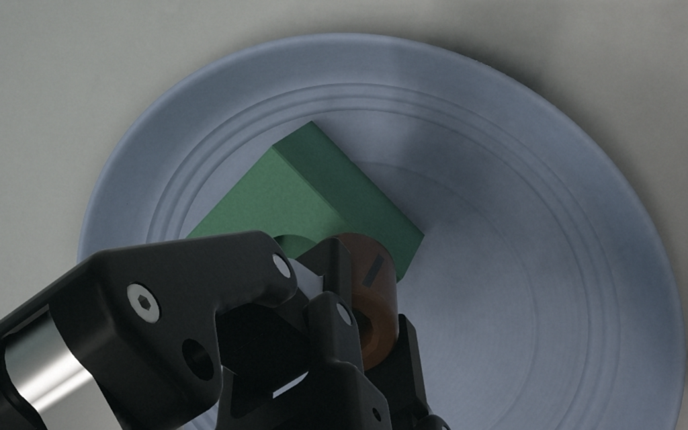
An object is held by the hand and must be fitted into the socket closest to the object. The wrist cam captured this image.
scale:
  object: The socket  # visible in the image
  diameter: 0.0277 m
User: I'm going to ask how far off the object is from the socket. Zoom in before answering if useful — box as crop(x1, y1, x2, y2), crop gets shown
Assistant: crop(110, 60, 480, 430)
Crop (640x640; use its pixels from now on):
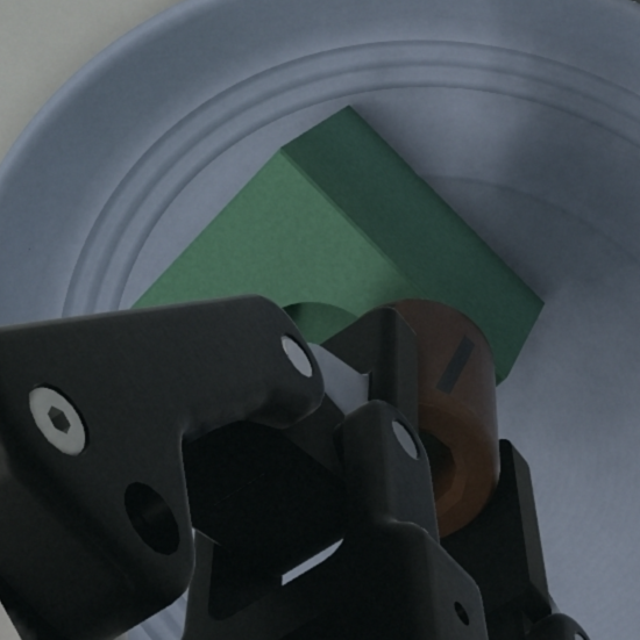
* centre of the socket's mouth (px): (319, 378)
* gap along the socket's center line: 5 mm
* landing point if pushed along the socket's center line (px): (423, 351)
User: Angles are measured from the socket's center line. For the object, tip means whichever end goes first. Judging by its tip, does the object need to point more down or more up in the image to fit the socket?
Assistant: down
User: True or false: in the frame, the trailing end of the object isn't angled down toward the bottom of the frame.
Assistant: False
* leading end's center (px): (415, 363)
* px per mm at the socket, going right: 5.6
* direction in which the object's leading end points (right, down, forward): [0.03, -0.43, 0.90]
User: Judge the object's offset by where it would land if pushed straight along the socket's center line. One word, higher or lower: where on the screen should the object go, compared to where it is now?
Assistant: lower
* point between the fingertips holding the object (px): (407, 415)
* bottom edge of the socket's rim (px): (321, 451)
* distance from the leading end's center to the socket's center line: 20 mm
